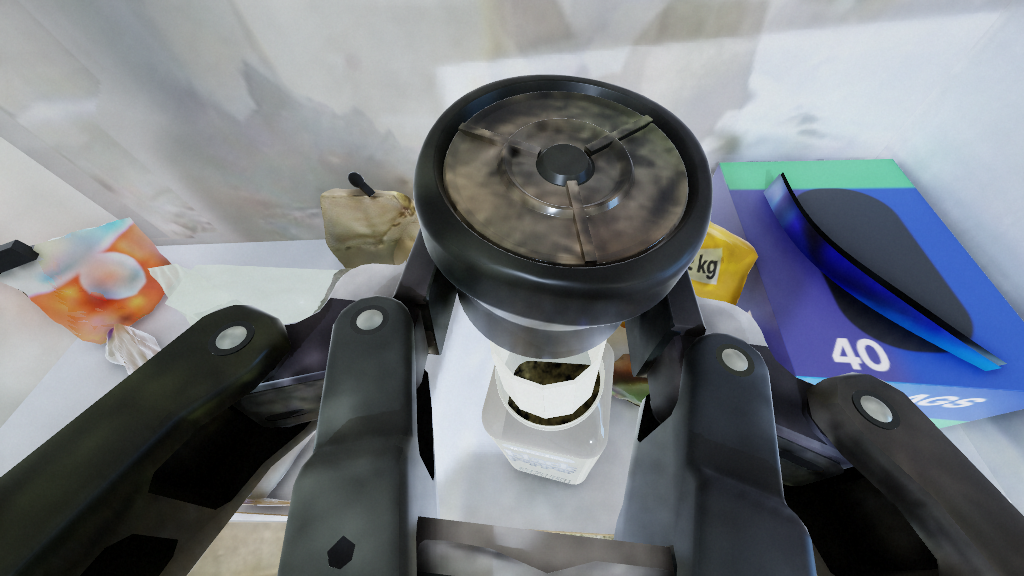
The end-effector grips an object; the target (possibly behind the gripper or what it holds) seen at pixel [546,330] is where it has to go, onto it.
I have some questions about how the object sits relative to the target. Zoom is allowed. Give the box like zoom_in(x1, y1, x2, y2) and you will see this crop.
zoom_in(380, 70, 760, 450)
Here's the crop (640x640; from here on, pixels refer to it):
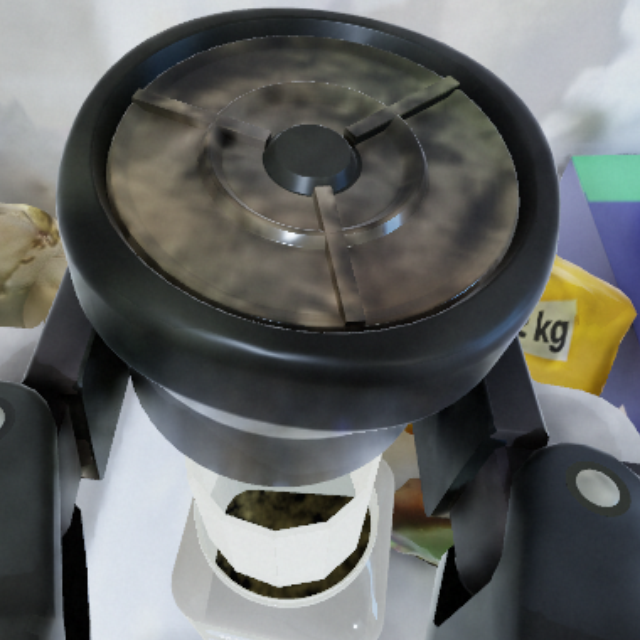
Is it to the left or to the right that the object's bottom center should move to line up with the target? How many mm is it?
0 mm
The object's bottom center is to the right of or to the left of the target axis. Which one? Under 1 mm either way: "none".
none
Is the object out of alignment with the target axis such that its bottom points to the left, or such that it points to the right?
Left
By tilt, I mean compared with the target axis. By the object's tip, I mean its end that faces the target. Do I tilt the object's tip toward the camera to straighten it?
Yes.
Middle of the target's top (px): [280, 438]
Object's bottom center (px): [275, 345]
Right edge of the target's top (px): [382, 435]
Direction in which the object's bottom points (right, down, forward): [-0.02, 0.48, 0.88]
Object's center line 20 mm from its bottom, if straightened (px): [271, 253]
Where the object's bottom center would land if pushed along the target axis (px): [280, 440]
